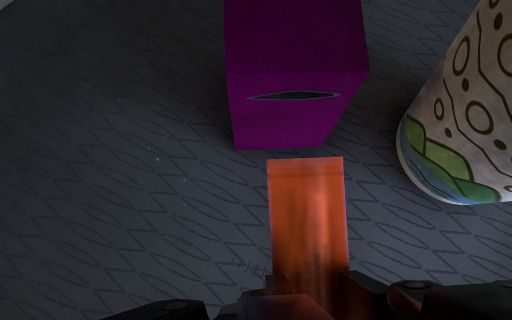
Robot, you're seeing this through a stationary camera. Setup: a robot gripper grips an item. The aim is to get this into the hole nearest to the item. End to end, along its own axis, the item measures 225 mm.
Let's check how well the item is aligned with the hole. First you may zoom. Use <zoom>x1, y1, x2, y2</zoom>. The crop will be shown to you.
<zoom>110, 10, 420, 320</zoom>
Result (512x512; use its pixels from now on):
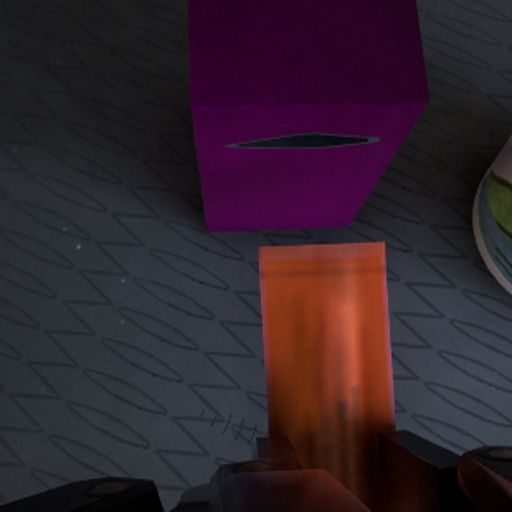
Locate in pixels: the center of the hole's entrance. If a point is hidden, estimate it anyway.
[302, 141]
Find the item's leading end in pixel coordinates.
[321, 244]
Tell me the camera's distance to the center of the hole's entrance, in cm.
12.8 cm
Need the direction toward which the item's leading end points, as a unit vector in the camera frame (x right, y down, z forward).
[-0.05, -1.00, 0.06]
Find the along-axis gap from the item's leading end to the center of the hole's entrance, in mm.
21.2 mm
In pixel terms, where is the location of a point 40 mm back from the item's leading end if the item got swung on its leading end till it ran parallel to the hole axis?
[338, 447]
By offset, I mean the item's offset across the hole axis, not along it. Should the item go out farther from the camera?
No
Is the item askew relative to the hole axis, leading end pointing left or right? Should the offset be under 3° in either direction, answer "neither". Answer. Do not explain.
neither
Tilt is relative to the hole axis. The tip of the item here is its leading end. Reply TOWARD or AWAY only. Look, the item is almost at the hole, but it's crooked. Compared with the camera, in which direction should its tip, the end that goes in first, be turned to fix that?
AWAY
